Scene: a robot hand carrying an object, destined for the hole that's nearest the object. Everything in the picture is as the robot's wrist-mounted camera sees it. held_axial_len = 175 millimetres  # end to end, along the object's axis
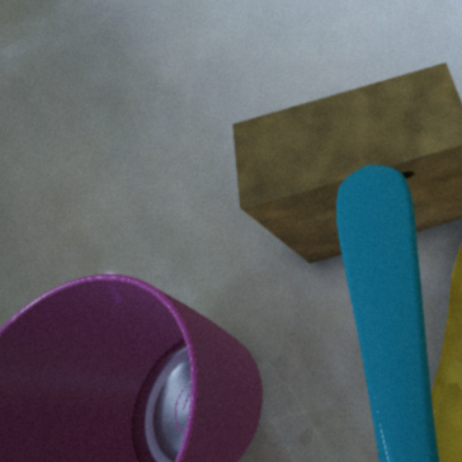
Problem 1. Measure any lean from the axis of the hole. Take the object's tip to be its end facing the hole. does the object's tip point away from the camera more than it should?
yes
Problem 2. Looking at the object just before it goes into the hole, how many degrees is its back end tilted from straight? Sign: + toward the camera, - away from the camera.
+14°
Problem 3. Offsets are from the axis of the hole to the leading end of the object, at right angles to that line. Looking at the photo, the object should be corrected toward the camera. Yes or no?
No
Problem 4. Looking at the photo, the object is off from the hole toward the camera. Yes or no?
Yes
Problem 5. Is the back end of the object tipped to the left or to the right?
left
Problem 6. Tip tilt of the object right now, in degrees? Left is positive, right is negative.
-5°
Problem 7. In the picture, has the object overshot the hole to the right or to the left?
It has overshot to the left.
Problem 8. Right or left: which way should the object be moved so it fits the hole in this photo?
right
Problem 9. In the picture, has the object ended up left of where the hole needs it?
Yes
